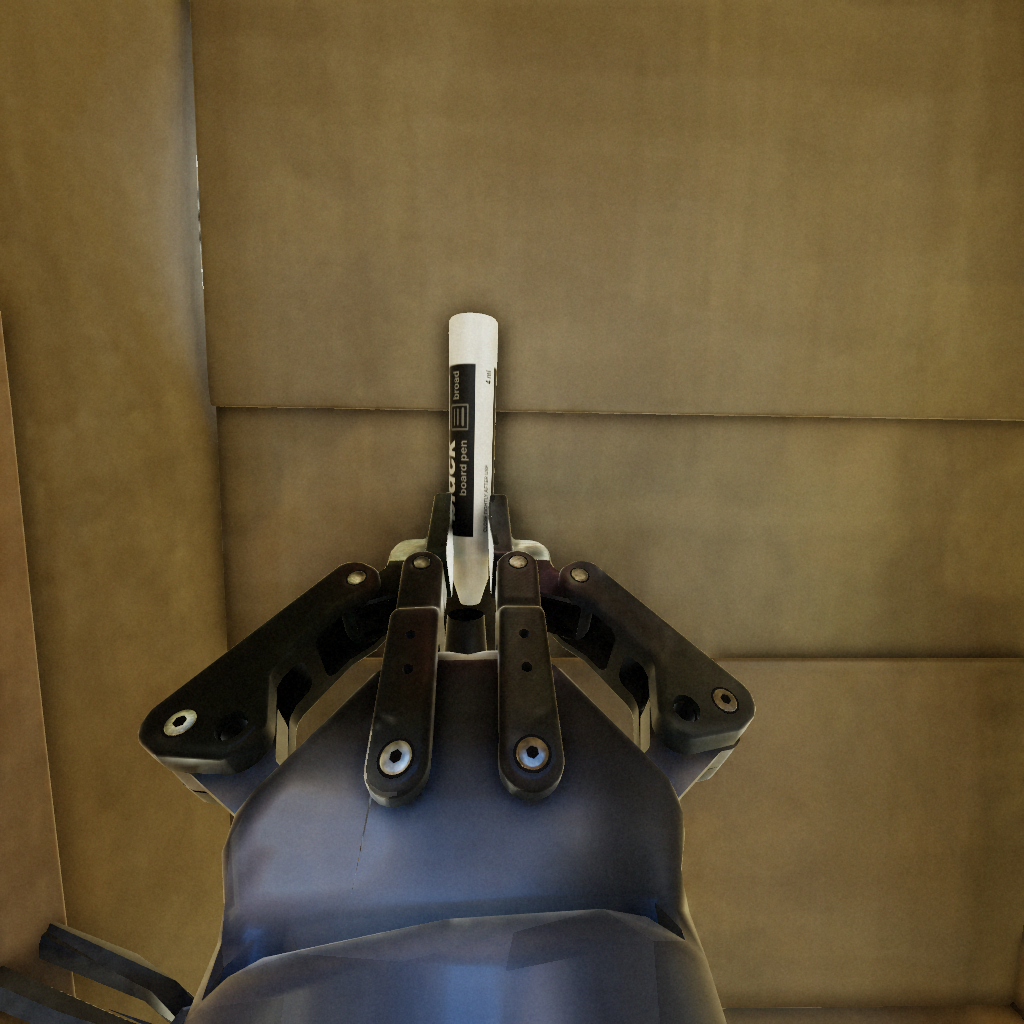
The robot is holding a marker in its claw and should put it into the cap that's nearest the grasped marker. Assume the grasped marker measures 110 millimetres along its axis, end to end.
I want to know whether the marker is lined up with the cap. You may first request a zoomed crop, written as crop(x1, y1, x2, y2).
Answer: crop(380, 460, 550, 630)
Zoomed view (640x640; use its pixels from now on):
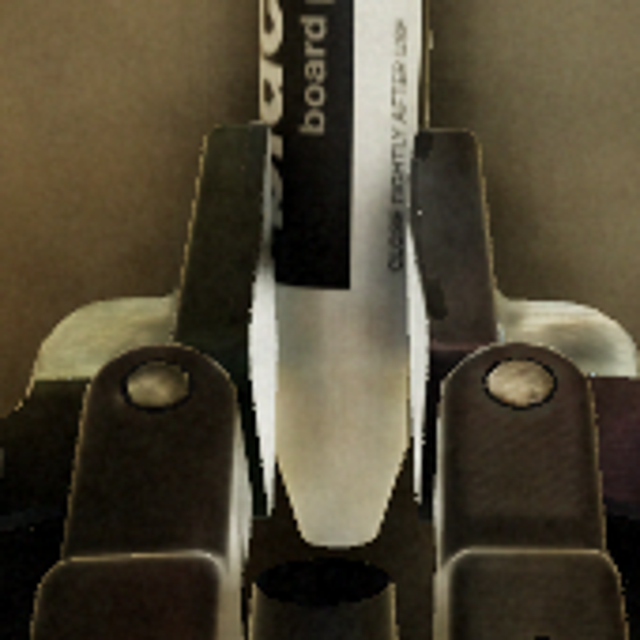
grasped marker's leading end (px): (339, 534)
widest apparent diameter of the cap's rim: 134 px
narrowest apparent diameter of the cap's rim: 46 px
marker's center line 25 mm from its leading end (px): (342, 308)
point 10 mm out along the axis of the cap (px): (323, 493)
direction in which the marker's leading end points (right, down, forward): [-0.02, 0.99, 0.12]
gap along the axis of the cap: 4.7 mm
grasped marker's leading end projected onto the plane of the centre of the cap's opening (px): (339, 576)
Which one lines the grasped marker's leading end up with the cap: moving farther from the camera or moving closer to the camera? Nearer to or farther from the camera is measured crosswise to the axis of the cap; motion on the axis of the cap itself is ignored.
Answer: closer
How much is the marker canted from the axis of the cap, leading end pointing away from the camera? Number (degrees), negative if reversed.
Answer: 1
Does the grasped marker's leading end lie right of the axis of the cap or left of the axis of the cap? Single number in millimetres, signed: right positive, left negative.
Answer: 1.7
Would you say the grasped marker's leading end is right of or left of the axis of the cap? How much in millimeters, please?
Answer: 1.7 mm right
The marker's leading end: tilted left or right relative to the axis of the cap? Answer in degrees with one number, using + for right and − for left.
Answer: 0
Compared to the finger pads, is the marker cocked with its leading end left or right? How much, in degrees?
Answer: 1 degree left
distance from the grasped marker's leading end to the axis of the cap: 2.9 mm
